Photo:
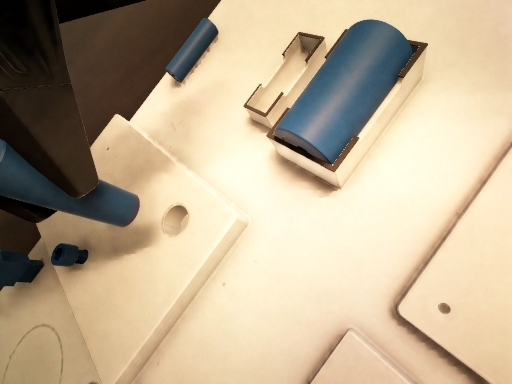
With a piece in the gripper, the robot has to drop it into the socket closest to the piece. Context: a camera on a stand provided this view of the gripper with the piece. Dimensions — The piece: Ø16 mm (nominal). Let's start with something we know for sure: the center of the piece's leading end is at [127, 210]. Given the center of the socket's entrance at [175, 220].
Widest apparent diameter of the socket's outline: 31 px
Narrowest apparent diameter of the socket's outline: 23 px
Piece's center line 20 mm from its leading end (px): [83, 195]
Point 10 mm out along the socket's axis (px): [161, 215]
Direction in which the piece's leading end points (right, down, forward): [0.41, 0.34, 0.84]
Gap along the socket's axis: 28.6 mm
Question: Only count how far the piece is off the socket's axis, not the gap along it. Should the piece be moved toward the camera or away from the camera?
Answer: toward the camera
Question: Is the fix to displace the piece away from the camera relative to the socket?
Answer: No
